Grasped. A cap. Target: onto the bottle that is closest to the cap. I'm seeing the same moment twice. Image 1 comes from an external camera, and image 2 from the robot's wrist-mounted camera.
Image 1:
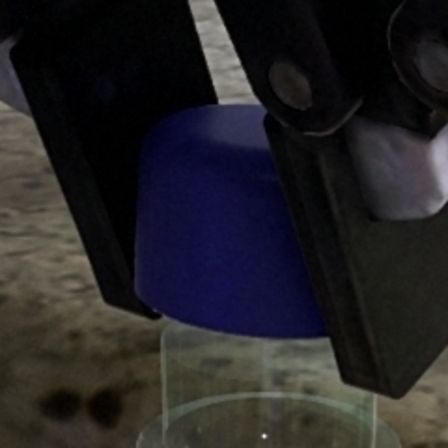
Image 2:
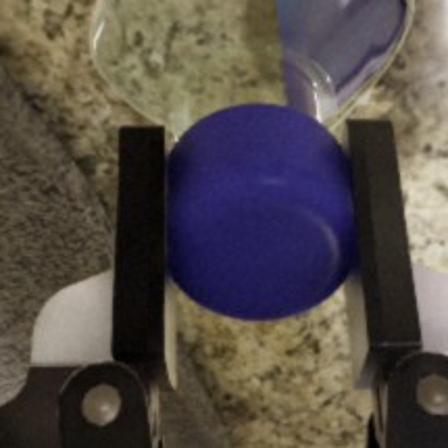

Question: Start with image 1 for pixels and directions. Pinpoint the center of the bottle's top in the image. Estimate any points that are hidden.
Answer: [270, 339]
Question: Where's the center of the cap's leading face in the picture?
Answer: [271, 295]
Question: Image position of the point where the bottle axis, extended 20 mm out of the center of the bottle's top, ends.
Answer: [271, 176]
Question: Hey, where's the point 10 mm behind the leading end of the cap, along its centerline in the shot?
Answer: [275, 213]
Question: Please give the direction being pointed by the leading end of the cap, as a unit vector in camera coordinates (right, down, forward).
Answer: [-0.12, 0.91, 0.39]
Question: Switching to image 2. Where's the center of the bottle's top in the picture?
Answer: [255, 162]
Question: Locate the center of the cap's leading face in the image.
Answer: [256, 181]
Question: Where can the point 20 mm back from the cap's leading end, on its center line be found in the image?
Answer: [260, 260]
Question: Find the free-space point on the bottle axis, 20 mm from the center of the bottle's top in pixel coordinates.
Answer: [260, 242]
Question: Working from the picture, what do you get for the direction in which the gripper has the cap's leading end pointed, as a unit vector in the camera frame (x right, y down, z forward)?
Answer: [0.01, -0.53, 0.85]
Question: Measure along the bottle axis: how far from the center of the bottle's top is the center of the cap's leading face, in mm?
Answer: 5.4 mm
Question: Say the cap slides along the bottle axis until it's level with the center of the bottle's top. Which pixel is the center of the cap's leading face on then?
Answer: [255, 161]
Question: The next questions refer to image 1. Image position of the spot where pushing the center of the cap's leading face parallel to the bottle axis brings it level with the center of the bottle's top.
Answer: [271, 338]
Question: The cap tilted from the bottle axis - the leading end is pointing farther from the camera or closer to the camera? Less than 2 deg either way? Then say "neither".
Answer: closer
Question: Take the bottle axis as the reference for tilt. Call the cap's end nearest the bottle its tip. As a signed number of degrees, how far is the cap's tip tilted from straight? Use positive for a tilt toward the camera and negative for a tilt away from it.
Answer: +2.6°
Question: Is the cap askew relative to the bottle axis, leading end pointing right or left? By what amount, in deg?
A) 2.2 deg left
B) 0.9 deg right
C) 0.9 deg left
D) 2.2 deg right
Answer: A
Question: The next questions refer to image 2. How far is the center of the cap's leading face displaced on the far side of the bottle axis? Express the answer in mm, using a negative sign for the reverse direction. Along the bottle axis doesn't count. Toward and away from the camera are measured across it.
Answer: -0.3
